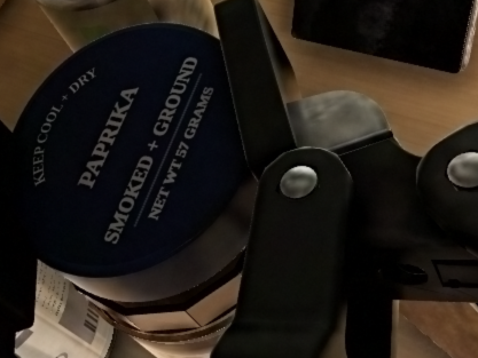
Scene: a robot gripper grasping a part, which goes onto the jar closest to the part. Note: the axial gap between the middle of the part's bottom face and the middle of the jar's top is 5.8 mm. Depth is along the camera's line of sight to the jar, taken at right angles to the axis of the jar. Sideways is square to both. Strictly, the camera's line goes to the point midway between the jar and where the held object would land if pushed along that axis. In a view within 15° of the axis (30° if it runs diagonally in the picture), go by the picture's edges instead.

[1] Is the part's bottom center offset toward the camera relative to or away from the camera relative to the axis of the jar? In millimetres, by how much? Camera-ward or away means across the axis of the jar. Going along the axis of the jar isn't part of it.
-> away, 2.6 mm

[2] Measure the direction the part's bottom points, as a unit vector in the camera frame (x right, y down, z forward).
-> [0.44, 0.48, 0.76]

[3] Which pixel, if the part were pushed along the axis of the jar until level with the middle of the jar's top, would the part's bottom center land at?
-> [162, 183]

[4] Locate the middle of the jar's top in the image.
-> [156, 202]

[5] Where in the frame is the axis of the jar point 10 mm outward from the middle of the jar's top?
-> [138, 179]

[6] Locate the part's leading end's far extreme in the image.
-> [92, 94]

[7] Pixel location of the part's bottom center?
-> [152, 170]
